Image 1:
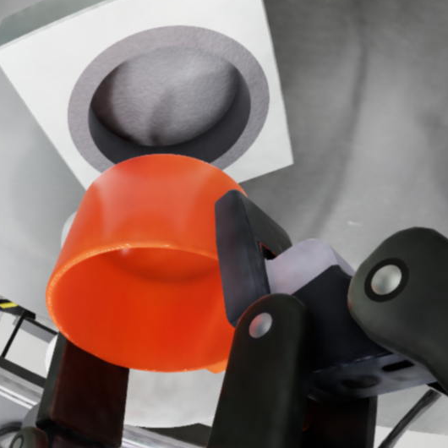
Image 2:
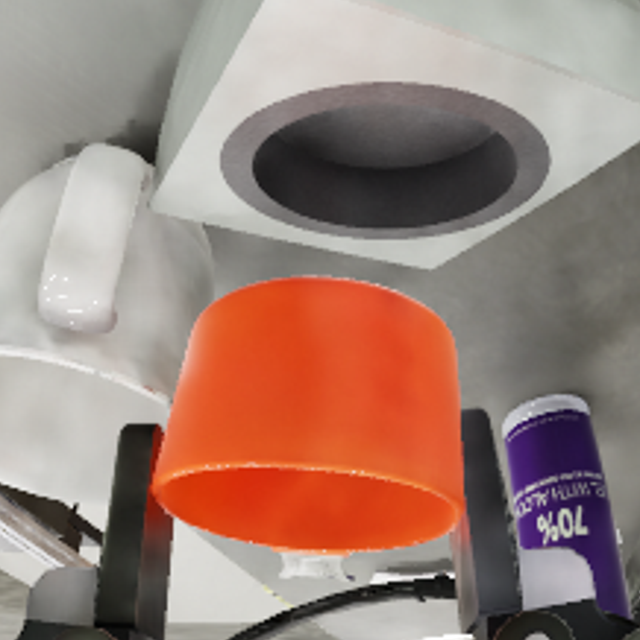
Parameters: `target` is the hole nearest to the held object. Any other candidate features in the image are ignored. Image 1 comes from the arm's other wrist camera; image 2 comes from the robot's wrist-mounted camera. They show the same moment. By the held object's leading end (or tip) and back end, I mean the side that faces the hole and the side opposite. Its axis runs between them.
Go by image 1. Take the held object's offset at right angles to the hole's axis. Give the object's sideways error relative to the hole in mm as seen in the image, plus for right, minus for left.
-8 mm
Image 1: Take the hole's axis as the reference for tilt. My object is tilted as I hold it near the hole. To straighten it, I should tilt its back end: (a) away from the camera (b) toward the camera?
a
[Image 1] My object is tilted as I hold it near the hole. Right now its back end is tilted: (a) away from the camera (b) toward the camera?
b
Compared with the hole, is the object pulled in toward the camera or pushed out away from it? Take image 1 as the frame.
Pushed out
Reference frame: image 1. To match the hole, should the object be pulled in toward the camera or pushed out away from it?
Pulled in
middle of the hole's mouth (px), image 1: (171, 118)
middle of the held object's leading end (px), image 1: (166, 222)
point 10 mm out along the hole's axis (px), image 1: (175, 138)
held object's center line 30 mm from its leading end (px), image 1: (159, 304)
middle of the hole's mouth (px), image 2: (385, 176)
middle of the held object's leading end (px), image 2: (323, 343)
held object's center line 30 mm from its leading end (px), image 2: (309, 489)
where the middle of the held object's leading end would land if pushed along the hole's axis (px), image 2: (332, 179)
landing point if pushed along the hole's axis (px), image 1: (152, 140)
